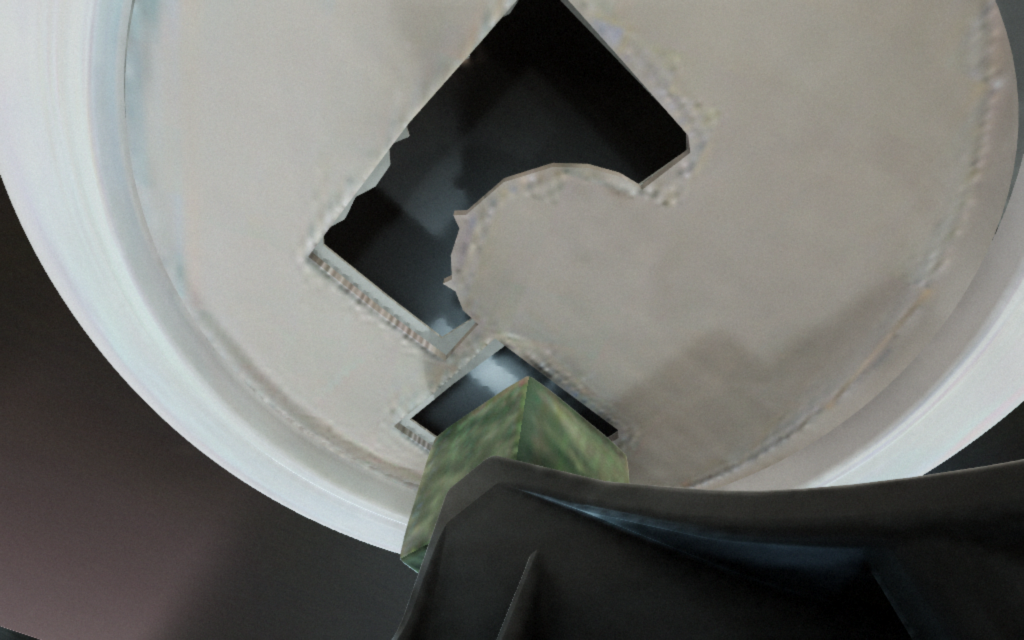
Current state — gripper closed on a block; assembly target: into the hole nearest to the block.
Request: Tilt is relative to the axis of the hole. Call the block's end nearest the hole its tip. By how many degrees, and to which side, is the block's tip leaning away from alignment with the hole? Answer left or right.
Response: 4 degrees, right

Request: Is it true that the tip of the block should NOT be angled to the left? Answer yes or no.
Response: no

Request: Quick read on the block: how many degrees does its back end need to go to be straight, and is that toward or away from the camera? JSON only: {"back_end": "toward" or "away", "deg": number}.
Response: {"back_end": "toward", "deg": 2}

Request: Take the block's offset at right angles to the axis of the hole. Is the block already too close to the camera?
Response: Yes

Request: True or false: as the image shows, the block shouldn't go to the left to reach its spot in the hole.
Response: False

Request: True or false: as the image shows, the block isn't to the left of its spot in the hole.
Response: True

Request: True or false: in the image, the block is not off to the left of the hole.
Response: True

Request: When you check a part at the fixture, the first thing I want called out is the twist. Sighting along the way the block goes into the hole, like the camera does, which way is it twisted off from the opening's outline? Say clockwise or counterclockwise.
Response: clockwise
